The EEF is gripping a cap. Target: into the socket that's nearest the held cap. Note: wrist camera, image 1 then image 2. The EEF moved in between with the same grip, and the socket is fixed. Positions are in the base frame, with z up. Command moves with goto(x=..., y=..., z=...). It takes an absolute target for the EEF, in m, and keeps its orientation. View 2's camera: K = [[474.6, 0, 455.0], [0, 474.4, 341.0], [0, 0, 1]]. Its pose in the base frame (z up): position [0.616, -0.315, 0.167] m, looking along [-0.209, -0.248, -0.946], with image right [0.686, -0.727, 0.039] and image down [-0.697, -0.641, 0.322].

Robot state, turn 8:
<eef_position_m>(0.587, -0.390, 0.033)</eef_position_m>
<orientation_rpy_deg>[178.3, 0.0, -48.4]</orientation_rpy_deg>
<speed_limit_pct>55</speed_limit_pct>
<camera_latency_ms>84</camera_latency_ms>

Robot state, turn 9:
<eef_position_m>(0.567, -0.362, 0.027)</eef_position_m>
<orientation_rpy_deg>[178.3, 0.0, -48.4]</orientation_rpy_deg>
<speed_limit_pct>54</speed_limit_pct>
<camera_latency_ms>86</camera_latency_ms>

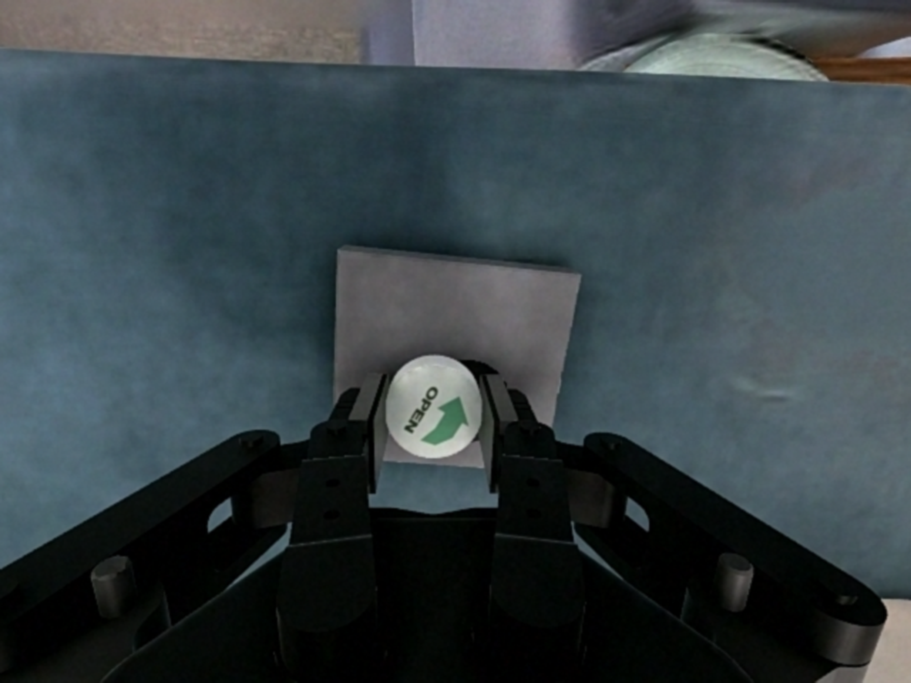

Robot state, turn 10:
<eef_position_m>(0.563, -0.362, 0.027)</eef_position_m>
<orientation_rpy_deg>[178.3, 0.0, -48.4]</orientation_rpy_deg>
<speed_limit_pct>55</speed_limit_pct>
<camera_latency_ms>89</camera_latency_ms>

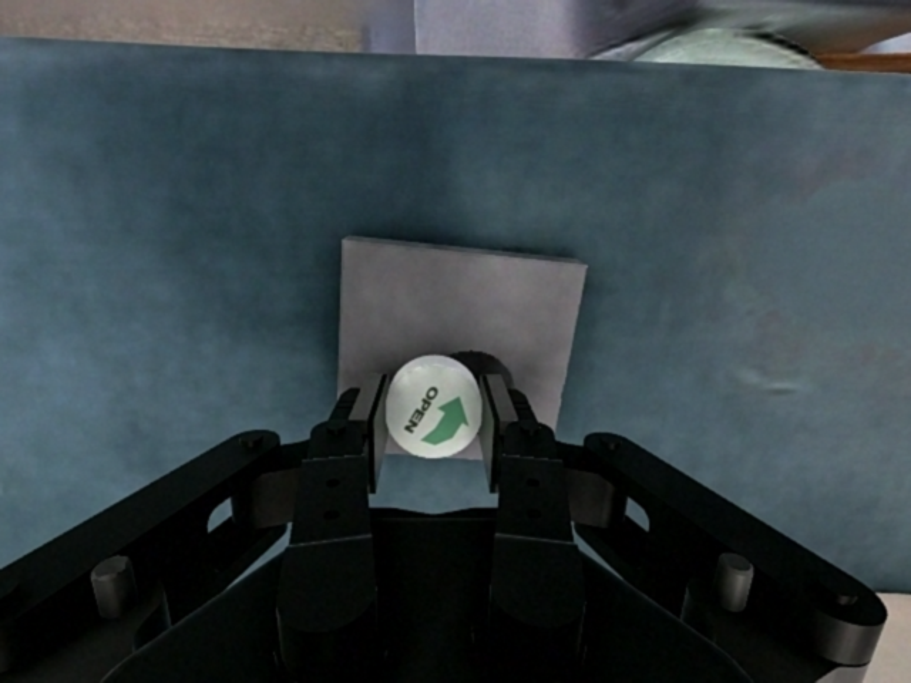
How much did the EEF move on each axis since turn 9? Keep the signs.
(-0.004, 0.000, 0.000)
